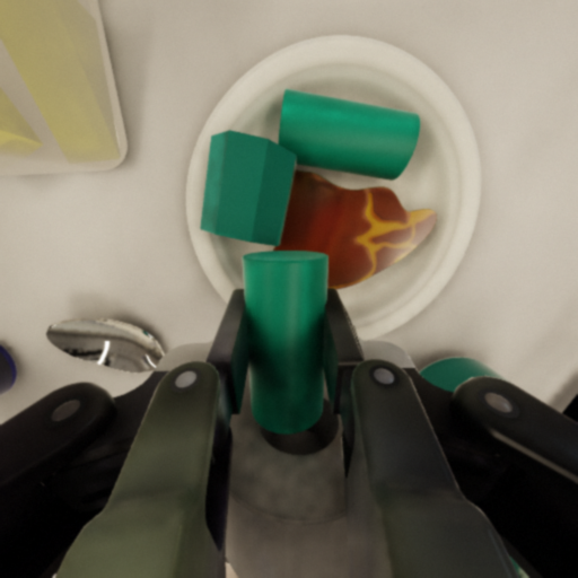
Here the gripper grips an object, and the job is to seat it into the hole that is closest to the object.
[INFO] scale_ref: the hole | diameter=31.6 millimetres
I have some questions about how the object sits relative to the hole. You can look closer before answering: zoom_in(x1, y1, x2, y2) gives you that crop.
zoom_in(140, 190, 430, 480)
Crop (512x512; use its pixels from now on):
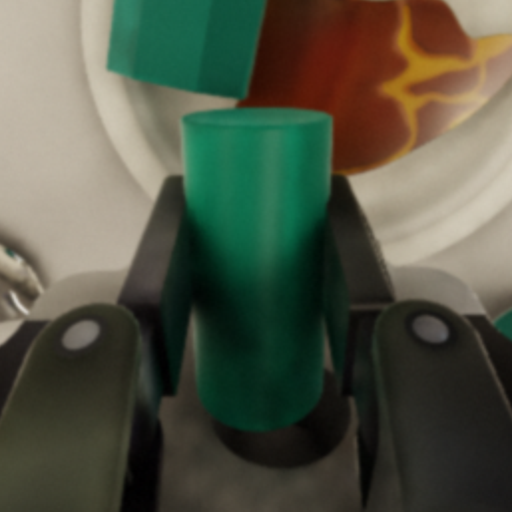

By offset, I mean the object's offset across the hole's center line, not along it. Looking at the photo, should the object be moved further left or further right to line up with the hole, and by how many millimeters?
Further right, 4.4 mm

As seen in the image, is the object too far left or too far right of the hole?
Too far left

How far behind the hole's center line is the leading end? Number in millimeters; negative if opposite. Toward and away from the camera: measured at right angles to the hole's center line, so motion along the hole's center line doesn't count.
1.5
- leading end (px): (259, 378)
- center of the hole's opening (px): (279, 401)
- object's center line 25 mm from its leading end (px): (258, 279)
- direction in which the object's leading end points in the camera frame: [0.01, 0.96, 0.27]
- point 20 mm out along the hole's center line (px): (280, 324)
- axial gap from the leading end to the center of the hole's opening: 4.7 mm
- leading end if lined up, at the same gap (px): (279, 384)
